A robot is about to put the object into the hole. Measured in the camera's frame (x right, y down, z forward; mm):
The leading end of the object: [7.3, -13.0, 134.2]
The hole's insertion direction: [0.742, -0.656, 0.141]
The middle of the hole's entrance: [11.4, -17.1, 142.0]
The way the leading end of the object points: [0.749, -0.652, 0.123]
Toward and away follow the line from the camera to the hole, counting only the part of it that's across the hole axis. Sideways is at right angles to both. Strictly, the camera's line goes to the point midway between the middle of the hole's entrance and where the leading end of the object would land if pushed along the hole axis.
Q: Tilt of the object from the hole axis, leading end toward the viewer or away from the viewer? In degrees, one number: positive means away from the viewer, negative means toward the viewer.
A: -1

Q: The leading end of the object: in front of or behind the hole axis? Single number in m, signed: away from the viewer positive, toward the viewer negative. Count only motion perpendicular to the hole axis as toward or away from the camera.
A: -0.0069

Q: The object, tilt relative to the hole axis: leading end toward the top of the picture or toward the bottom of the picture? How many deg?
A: 0°
